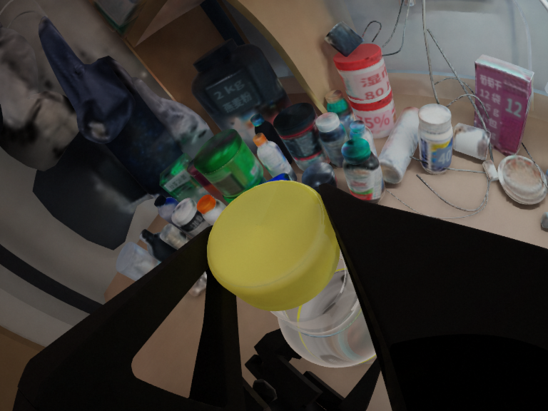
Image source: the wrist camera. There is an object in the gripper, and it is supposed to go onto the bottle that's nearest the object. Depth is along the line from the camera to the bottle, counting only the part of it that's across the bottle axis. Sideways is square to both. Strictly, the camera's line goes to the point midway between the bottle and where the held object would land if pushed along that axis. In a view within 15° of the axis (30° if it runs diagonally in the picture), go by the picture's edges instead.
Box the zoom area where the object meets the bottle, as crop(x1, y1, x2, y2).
crop(180, 150, 360, 330)
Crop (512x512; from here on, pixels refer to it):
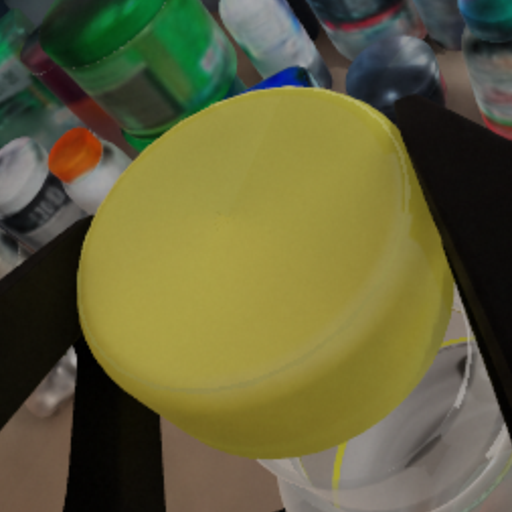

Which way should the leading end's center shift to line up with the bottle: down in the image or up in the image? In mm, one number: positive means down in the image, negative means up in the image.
0.8

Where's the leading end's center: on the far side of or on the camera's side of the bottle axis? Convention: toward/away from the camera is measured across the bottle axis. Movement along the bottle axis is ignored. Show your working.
Leading end at (290, 301), bottle at (344, 357)
Gap along the axis ≈ 12.2 mm
Pushed straight on, it lands at (329, 336)
Its miss has a component of 25.3 px away from the camera
Scale that way ≈ 6.16 px/mm
Offset = 25.3 / 6.16 = 4.1 mm
So: Far side

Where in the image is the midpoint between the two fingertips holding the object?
(258, 198)

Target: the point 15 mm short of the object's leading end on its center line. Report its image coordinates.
(240, 235)

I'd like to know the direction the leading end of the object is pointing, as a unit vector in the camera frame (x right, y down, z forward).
[0.39, 0.63, 0.67]

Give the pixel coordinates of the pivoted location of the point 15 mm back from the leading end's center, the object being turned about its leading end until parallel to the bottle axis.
(230, 244)
